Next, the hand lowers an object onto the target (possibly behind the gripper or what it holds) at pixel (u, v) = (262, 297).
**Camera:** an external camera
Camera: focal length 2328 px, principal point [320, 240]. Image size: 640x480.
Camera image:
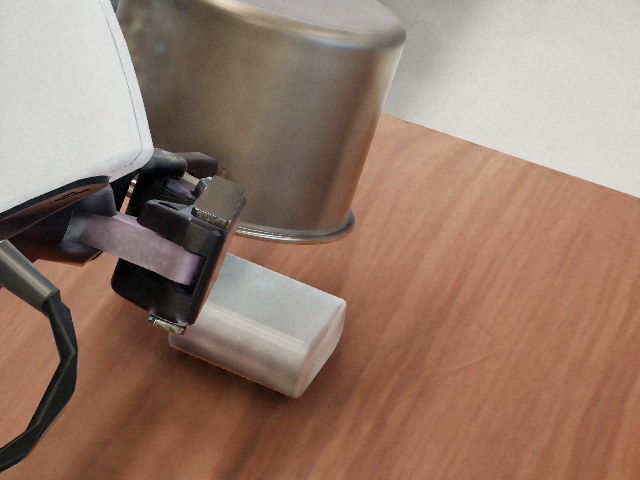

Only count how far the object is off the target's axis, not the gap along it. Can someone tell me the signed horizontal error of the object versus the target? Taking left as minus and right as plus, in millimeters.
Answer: -21 mm

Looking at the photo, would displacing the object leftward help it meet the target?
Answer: No

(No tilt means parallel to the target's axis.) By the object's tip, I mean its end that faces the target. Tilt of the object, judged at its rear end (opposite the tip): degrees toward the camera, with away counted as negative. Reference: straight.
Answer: -22.1°

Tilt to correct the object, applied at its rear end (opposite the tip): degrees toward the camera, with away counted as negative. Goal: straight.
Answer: 22.1°

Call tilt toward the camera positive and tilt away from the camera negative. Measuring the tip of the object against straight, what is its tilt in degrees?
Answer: +22.1°

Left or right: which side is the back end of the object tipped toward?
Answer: Right

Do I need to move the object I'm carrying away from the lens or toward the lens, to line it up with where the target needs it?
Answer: I need to move it toward the lens.

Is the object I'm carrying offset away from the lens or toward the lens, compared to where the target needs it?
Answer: It's offset away from the lens.

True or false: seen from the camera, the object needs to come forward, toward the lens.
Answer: True
